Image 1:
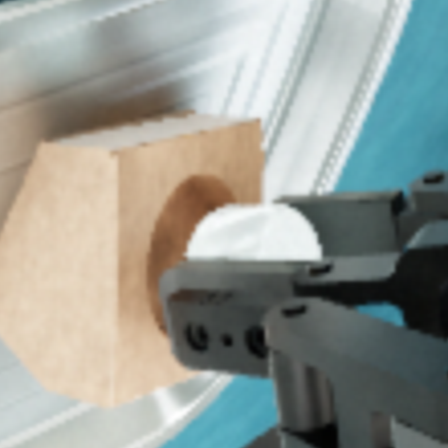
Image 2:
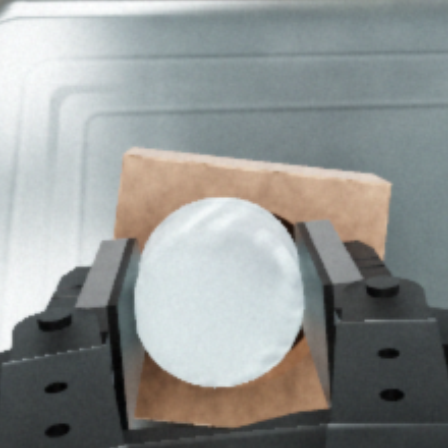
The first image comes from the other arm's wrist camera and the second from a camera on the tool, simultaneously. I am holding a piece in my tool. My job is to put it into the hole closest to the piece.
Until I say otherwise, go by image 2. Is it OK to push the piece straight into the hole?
No. Swing the piece's tail end 8° toward the top of the picture, pivoting on its leading end. Move the piece 4.2 mm to the right and 5.7 mm toward the bottom of the picture. Then slide it straight in.
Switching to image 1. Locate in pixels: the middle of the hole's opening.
[197, 259]
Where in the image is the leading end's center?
[226, 281]
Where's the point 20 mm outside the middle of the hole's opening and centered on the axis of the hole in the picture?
[269, 271]
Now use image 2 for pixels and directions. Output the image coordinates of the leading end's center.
[219, 274]
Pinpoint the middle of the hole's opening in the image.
[239, 296]
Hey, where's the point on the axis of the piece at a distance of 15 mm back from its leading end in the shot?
[222, 304]
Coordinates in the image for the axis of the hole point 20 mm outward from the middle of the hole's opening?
[242, 323]
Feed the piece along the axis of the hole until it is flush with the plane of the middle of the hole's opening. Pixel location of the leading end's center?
[219, 268]
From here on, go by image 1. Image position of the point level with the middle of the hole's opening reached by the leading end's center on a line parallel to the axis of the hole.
[209, 278]
